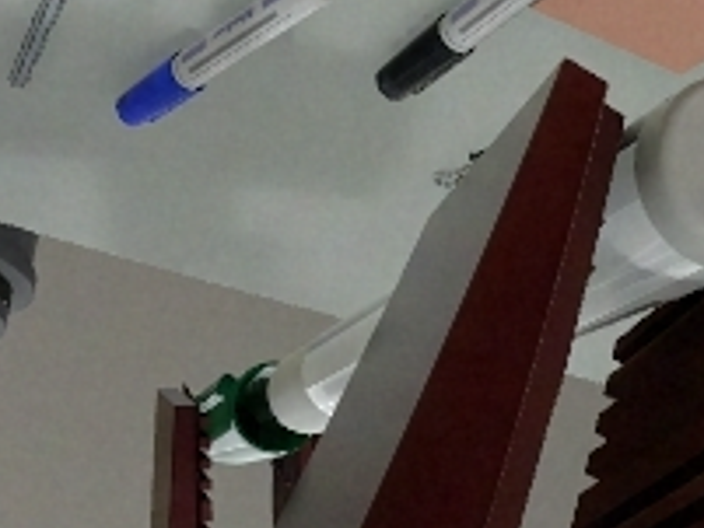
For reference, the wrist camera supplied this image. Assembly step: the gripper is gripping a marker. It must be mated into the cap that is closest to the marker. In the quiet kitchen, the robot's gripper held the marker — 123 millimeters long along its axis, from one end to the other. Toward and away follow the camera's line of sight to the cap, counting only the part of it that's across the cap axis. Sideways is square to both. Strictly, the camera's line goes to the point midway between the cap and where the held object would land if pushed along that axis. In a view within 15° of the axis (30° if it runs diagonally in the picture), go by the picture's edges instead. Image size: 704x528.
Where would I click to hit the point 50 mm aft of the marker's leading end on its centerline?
[408, 342]
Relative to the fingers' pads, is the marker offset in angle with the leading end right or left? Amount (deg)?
0°
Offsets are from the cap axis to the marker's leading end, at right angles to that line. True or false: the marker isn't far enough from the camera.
False
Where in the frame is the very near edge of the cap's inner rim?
[240, 427]
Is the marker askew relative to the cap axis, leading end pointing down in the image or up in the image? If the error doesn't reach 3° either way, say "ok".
ok
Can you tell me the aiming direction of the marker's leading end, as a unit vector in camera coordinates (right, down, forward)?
[-0.27, 0.34, 0.90]
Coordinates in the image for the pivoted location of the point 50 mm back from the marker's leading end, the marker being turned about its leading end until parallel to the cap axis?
[411, 335]
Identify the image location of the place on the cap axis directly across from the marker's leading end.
[295, 396]
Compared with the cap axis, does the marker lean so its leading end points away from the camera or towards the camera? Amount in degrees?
Away, 1°
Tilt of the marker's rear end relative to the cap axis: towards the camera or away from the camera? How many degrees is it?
Towards, 1°
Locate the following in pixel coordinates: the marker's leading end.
[307, 393]
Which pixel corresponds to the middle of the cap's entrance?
[276, 407]
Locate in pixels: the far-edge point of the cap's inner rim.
[312, 387]
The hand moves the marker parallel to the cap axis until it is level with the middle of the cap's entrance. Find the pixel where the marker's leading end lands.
[287, 404]
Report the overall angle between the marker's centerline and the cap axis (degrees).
1°
